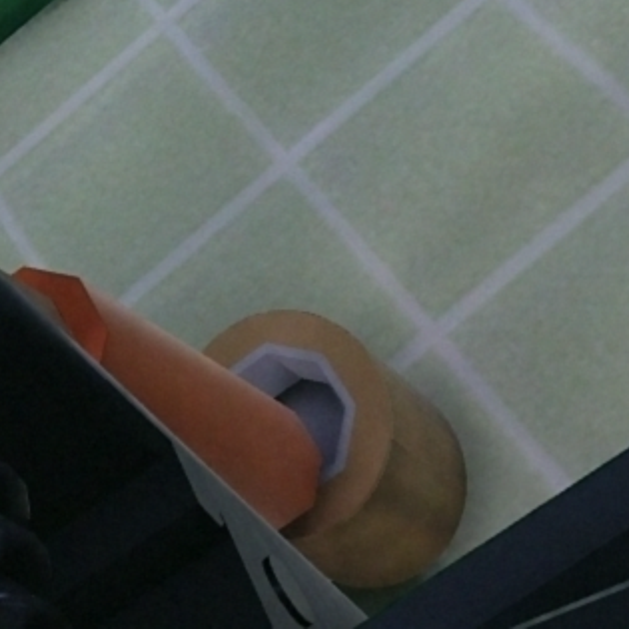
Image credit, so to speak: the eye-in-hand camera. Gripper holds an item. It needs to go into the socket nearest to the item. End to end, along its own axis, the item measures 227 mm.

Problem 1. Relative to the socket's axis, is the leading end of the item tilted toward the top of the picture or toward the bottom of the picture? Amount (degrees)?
4 deg up
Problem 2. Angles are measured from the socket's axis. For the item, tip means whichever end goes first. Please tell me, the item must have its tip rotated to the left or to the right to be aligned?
To the right.
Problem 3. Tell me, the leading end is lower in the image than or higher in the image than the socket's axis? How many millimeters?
7 mm lower
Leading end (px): [261, 466]
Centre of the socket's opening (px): [279, 421]
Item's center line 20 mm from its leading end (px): [211, 440]
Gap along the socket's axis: 4 mm
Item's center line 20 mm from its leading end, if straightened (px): [202, 430]
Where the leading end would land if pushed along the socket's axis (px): [272, 473]
